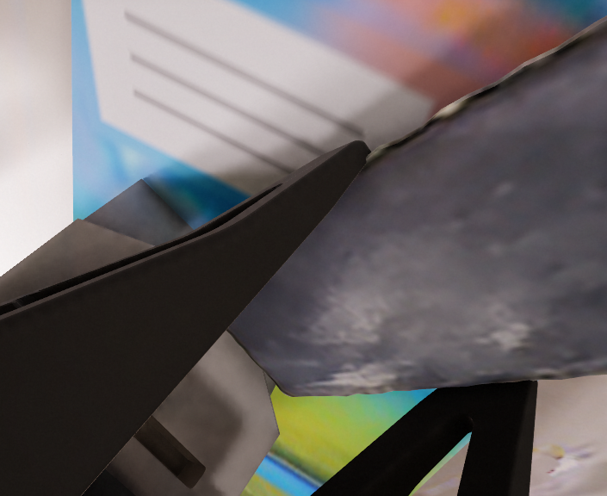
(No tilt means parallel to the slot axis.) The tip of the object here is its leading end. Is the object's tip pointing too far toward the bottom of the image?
Yes
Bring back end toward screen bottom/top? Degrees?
Toward screen bottom, 8°
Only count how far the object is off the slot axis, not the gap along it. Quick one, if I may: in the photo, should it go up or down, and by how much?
Down, 19.0 mm
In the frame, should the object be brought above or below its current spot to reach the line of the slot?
Below
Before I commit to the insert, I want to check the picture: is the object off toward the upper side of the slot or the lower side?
It's off toward the upper side in the picture.
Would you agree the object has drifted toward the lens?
No
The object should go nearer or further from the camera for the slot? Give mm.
Nearer, 28.8 mm.
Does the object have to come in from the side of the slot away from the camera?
Yes
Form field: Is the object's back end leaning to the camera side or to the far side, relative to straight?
The back end leans 6° to the far side.
